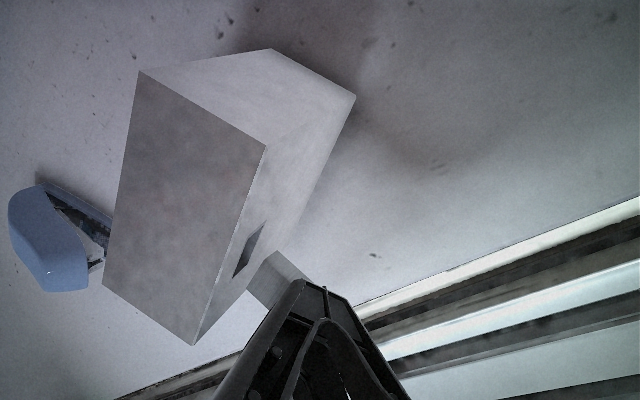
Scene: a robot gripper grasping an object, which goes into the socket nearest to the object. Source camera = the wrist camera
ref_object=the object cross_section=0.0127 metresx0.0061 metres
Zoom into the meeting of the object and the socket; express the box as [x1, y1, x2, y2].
[170, 210, 290, 330]
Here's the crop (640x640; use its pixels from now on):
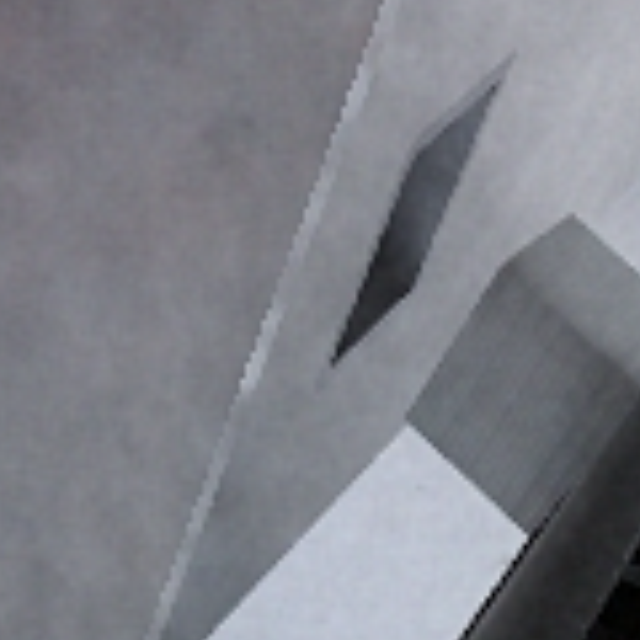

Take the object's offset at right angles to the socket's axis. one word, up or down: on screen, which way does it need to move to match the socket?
up

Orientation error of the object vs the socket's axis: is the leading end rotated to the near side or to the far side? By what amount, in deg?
far side, 1°

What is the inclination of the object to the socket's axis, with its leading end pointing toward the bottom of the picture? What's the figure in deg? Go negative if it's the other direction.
-10
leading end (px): (485, 318)
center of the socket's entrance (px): (413, 226)
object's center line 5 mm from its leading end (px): (557, 385)
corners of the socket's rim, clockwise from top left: (413, 155), (500, 79), (412, 288), (326, 373)
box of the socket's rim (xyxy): [326, 79, 500, 373]
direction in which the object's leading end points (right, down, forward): [-0.75, -0.64, 0.19]
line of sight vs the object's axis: 79°
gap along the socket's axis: 5.8 mm
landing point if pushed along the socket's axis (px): (391, 258)
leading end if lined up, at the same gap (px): (507, 286)
